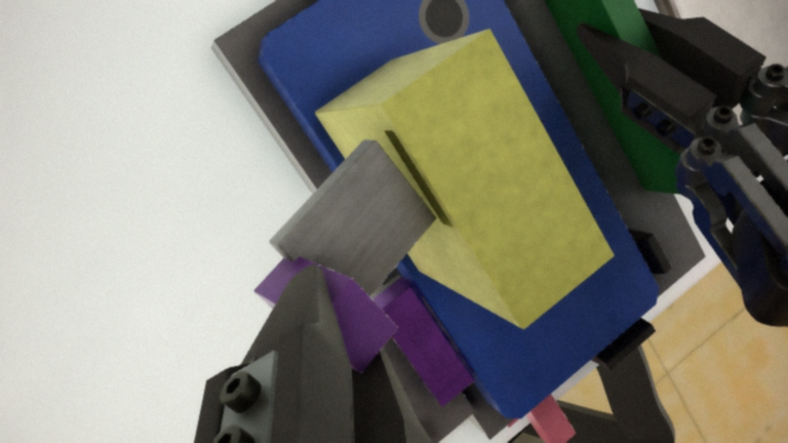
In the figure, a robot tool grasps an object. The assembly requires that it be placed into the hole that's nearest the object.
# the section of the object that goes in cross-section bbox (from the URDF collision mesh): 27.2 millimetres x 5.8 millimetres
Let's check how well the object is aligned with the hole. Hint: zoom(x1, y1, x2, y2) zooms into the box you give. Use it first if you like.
zoom(200, 40, 490, 330)
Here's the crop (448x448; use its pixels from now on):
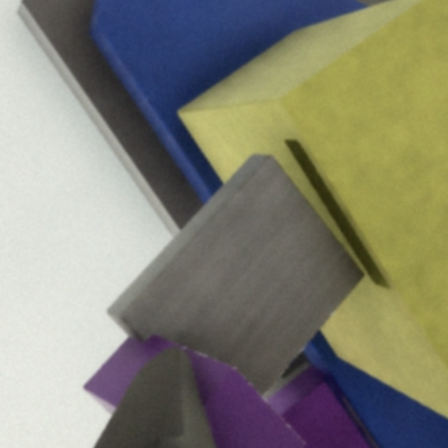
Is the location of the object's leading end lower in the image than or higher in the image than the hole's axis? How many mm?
Higher, 2.5 mm
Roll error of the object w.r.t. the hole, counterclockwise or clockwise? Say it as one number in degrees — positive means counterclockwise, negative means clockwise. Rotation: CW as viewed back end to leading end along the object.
-10
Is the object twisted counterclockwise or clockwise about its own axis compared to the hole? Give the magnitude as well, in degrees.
Clockwise, 10°
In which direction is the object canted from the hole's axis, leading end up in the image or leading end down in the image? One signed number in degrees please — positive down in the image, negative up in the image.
-12
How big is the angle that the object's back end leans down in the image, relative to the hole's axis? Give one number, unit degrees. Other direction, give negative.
12
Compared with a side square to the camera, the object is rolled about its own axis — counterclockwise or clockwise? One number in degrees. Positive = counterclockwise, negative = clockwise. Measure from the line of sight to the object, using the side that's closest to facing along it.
-28
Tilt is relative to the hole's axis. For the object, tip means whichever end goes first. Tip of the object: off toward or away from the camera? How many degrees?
Away, 7°
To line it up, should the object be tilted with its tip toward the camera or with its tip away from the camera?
Tilt it 7° with its tip toward the camera.
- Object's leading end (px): (311, 214)
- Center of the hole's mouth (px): (337, 215)
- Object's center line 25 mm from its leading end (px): (209, 330)
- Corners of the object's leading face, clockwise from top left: (252, 150), (272, 152), (367, 275), (347, 270)
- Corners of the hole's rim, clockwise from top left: (283, 139), (297, 139), (391, 290), (374, 284)
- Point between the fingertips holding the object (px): (201, 390)
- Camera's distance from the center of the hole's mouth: 16.6 cm
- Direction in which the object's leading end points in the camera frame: [0.63, -0.72, 0.29]
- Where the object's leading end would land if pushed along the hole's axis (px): (328, 202)
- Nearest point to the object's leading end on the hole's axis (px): (320, 227)
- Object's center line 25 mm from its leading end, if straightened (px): (184, 307)
